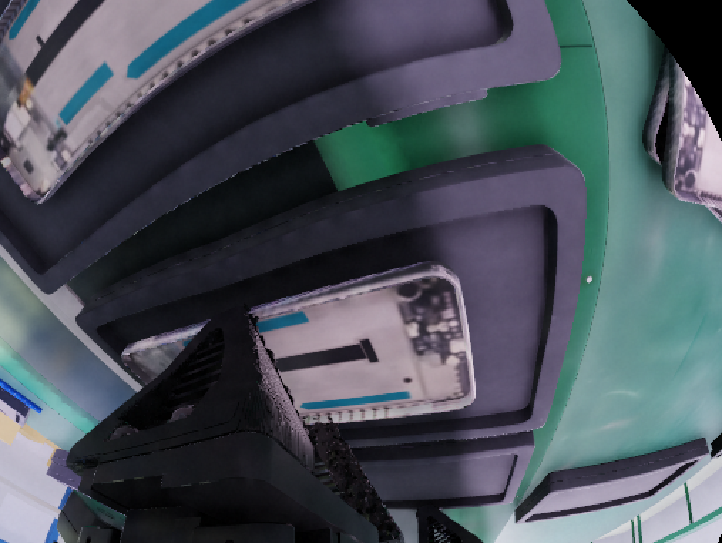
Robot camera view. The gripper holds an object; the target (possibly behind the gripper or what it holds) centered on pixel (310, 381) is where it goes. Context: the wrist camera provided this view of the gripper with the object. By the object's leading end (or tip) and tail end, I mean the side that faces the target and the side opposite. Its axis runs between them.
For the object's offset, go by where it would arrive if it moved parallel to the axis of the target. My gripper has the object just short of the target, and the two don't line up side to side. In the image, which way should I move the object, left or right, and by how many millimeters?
Right, 15.8 mm
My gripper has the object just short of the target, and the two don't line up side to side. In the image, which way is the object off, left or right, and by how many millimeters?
Left, 15.8 mm
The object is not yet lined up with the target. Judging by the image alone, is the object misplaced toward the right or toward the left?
Toward the left
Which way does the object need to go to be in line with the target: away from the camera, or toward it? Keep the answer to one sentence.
It needs to go away from the camera.
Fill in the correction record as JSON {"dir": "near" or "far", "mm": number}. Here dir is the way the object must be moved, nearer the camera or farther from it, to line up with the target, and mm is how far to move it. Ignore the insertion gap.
{"dir": "far", "mm": 13.7}
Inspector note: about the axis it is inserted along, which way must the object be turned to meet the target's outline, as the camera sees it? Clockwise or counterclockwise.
clockwise
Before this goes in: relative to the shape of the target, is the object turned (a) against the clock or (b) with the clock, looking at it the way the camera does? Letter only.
a
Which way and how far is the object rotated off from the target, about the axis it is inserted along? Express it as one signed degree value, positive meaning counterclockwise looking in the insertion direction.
+2.0°
